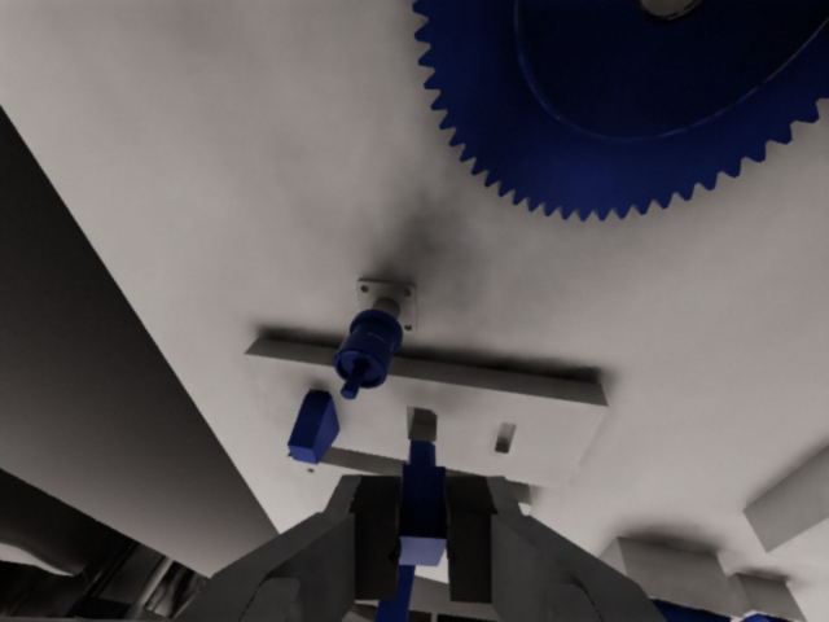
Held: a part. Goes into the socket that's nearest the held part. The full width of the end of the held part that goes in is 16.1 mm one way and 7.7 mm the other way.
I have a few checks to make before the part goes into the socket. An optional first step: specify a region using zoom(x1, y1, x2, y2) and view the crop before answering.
zoom(310, 350, 530, 570)
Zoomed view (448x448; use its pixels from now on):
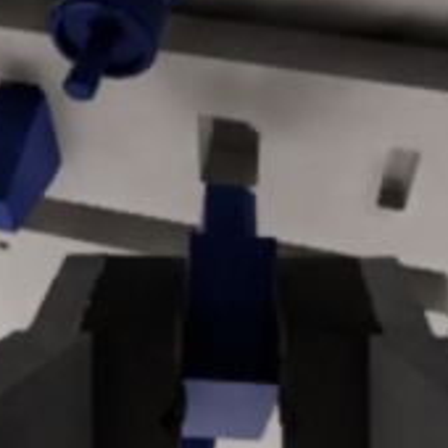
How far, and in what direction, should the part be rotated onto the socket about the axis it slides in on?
6 degrees counterclockwise
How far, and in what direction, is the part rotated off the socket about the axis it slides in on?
6 degrees clockwise
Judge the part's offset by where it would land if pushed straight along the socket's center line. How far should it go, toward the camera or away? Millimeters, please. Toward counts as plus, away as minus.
-4 mm
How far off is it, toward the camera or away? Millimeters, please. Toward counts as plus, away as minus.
+4 mm
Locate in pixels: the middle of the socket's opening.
(228, 155)
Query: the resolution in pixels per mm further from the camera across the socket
3.4
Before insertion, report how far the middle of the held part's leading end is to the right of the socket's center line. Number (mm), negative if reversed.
2
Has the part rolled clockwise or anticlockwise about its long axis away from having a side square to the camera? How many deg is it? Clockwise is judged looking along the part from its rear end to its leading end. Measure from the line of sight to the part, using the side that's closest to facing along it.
5° clockwise
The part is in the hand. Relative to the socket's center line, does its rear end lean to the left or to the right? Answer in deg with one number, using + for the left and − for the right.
-10
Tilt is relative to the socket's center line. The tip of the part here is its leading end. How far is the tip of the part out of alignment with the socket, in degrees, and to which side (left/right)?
10 degrees, left
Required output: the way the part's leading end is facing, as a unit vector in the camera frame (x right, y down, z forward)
[0.02, -0.60, 0.80]
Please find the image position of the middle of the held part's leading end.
(226, 214)
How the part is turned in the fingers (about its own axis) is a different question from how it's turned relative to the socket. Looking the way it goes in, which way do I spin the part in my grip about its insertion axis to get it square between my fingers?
Counterclockwise
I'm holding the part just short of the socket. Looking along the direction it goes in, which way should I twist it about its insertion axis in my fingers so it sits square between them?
Counterclockwise
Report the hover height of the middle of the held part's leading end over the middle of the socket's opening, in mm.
13
